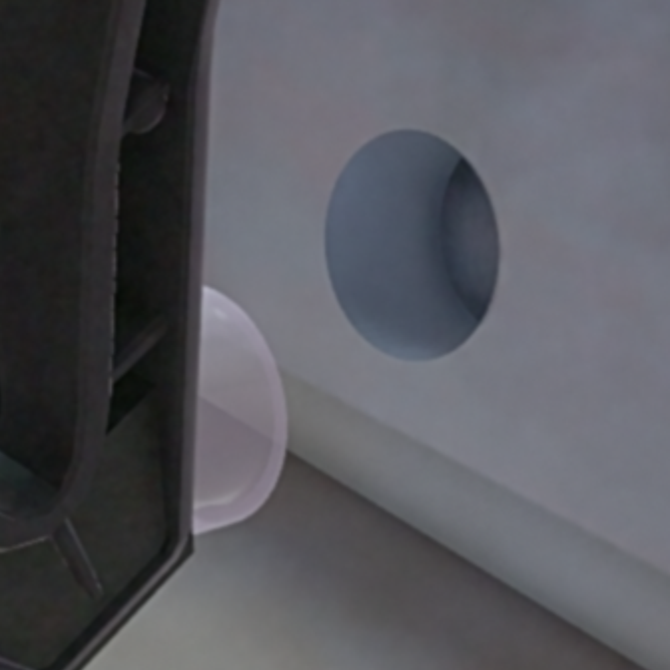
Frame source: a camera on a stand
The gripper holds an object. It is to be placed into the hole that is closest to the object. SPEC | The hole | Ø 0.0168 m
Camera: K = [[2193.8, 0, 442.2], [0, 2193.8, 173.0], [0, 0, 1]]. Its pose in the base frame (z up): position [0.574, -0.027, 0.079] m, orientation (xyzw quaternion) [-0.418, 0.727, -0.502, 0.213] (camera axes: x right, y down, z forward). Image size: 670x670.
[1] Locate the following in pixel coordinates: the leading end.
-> (202, 403)

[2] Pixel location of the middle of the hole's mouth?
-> (409, 245)

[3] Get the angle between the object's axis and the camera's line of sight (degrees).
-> 49.5

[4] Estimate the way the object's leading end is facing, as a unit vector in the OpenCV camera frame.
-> [0.66, -0.11, 0.74]

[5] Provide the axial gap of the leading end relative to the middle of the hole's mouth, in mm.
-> 25.3

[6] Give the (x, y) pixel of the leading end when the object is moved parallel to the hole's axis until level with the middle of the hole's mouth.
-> (464, 359)

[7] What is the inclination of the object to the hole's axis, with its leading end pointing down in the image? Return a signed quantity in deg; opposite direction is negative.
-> -3.8

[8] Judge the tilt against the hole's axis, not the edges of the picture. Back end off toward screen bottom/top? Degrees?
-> Toward screen bottom, 3.8°

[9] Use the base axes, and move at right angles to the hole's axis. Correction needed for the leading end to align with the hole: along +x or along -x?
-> +x

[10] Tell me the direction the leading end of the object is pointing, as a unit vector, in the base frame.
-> [0.21, -0.97, -0.12]

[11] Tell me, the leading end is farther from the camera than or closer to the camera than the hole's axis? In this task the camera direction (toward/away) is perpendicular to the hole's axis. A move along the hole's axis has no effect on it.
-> closer

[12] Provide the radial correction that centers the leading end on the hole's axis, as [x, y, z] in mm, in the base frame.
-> [7.5, 0.5, 5.7]

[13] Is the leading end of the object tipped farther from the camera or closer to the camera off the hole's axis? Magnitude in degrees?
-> 1.9 degrees closer

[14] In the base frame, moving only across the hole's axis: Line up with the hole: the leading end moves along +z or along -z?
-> +z
